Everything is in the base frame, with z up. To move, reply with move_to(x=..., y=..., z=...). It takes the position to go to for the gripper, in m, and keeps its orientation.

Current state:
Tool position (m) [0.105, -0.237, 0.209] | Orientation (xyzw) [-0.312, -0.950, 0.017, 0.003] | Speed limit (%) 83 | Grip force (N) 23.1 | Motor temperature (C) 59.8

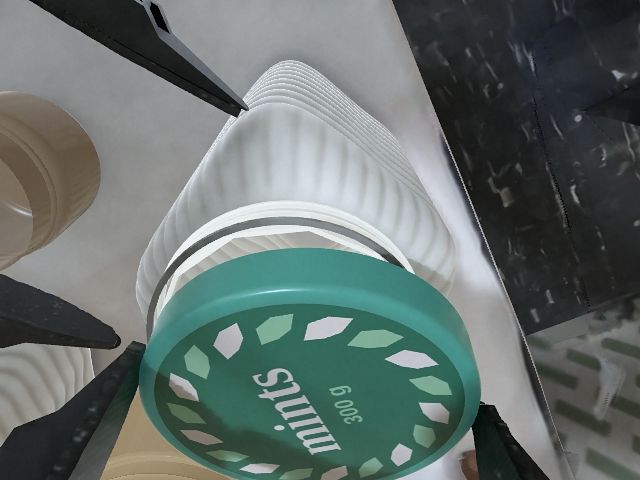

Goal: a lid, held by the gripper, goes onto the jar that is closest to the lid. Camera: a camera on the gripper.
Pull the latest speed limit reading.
83%

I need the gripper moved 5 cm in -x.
move_to(x=0.055, y=-0.237, z=0.209)

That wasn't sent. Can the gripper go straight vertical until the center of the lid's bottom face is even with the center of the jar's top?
move_to(x=0.105, y=-0.237, z=0.198)
